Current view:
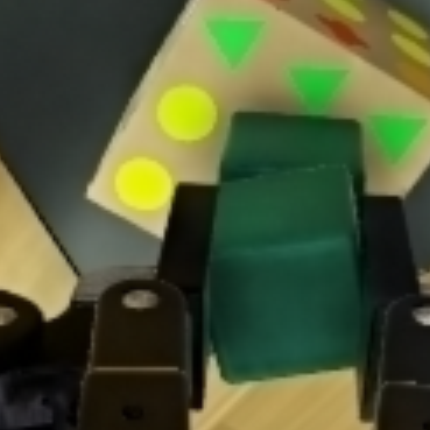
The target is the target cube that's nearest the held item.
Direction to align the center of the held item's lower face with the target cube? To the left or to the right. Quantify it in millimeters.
0 mm
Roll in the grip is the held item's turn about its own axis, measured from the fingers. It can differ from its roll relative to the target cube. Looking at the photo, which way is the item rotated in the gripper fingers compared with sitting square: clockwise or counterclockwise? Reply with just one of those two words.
counterclockwise
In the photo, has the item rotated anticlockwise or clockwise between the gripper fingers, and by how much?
It has rotated 14° anticlockwise between the fingers.
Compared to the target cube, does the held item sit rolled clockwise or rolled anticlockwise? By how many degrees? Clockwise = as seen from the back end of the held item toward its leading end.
Anticlockwise, 14°
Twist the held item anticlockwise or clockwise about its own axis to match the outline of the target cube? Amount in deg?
Clockwise, 14°
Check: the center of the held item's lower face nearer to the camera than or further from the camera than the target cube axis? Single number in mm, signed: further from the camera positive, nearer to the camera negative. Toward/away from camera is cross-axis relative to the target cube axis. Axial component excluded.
0
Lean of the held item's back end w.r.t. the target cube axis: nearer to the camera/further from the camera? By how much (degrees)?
0°
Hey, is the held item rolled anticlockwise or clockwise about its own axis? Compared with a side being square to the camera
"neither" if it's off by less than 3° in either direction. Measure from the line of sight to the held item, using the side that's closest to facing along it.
Anticlockwise
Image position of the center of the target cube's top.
(287, 233)
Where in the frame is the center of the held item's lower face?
(286, 234)
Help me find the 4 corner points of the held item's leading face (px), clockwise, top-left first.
(200, 182), (347, 159), (368, 284), (230, 304)
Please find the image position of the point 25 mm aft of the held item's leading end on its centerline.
(285, 313)
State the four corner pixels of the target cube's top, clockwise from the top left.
(219, 163), (366, 174), (351, 298), (214, 287)
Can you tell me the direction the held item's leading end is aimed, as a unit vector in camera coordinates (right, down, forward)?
[0.02, -0.50, 0.87]
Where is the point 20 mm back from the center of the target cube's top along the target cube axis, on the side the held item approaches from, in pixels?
(282, 293)
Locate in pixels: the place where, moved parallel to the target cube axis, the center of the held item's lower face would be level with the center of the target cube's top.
(287, 233)
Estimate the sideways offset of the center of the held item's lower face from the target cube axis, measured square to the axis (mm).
0 mm
